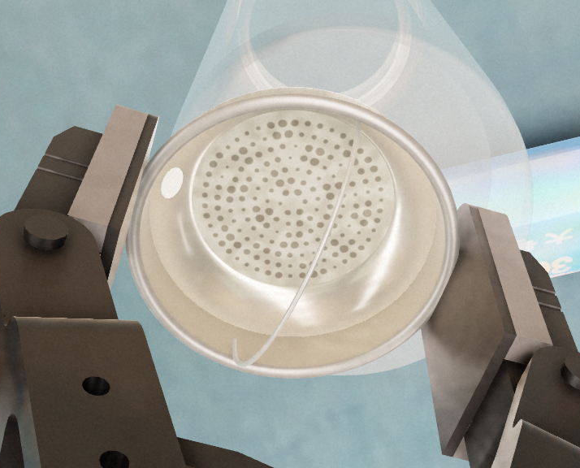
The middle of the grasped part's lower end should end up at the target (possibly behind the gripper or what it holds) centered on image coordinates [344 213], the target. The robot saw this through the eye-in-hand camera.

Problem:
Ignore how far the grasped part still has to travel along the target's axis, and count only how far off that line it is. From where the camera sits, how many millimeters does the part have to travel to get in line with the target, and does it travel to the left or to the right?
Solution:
8.9 mm, to the right
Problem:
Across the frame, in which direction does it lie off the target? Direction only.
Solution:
left
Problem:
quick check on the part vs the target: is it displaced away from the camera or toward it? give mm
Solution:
toward the camera, 5.7 mm
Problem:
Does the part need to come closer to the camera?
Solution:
No.
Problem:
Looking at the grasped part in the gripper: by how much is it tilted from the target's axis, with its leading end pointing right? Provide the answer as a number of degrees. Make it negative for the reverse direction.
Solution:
1
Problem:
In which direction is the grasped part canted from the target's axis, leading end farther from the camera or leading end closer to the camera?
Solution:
Closer
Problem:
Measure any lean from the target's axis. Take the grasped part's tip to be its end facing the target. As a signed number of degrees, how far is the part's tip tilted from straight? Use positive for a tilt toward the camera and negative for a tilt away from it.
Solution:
+9°
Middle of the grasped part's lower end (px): (292, 202)
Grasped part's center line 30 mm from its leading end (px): (290, 306)
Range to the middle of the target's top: 17.7 cm
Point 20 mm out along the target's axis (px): (350, 258)
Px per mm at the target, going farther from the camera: 5.3
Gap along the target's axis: 8.5 mm
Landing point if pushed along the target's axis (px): (293, 185)
